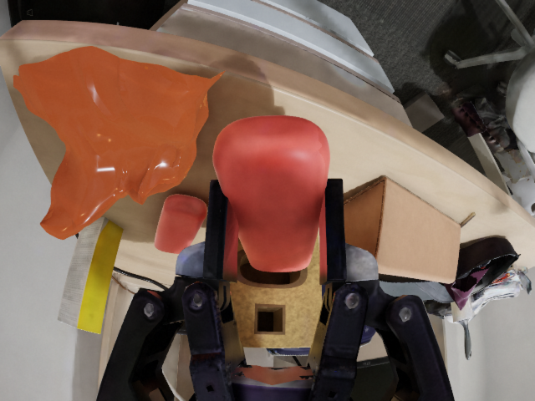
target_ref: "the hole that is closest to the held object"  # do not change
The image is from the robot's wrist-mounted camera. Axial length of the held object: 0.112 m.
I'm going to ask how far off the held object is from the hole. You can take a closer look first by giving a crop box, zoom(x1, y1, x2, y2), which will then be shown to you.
zoom(180, 100, 480, 400)
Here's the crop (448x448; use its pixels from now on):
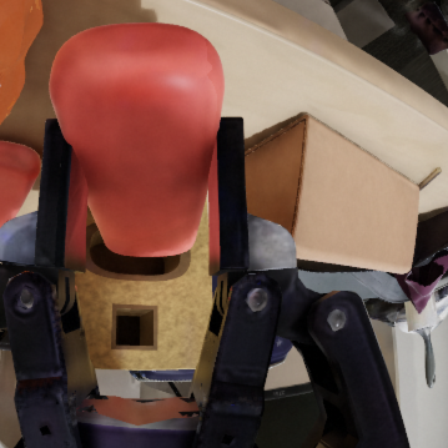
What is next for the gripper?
Swing the held object's rear end 15° to the right, pivoting on its leading end. Move the held object 4.7 mm to the left and 6.5 mm toward the bottom of the picture. Then push it straight in.
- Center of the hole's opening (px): (136, 250)
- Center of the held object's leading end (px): (149, 232)
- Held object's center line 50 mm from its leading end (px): (145, 182)
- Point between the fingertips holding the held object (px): (145, 128)
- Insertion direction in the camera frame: [-0.19, 0.50, 0.84]
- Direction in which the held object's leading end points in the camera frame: [0.07, 0.52, 0.85]
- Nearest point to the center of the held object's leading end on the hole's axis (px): (139, 246)
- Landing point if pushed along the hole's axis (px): (146, 237)
